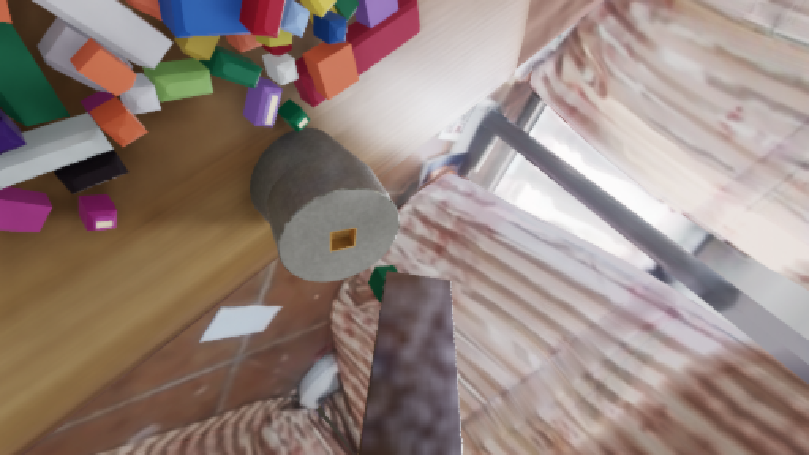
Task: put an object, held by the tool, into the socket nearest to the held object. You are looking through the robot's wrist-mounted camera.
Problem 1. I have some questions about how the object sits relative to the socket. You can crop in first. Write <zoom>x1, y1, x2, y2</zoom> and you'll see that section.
<zoom>270, 130, 450, 310</zoom>
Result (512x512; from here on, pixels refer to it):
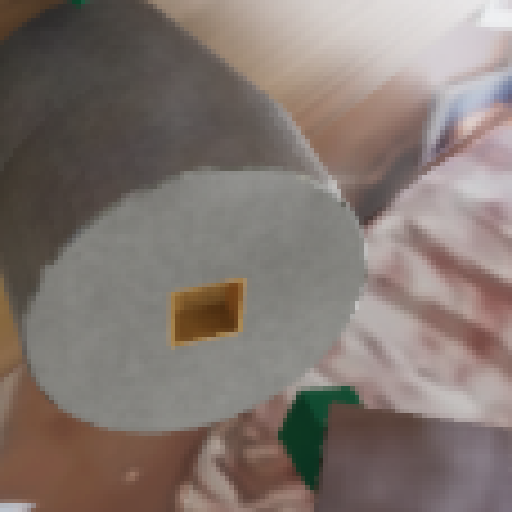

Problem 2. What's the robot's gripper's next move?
Swing the object's tail end 3.5 degrees to the left, pivoting on its leading end. Roll it 17.5 degrees anticlockwise, as seen from its tail end. Move the object 7.5 mm to the left and 10.8 mm further from the camera. Then slide it straight in.
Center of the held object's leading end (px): (314, 410)
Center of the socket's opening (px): (207, 313)
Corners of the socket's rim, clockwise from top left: (173, 294), (242, 280), (239, 330), (172, 345)
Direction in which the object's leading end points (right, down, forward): [-0.47, -0.61, 0.64]
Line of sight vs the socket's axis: 47.2 degrees

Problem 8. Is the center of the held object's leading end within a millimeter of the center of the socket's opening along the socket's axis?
No
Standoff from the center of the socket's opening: 33.4 mm
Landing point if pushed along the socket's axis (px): (230, 246)
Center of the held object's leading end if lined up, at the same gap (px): (283, 479)
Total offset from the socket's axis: 13.2 mm
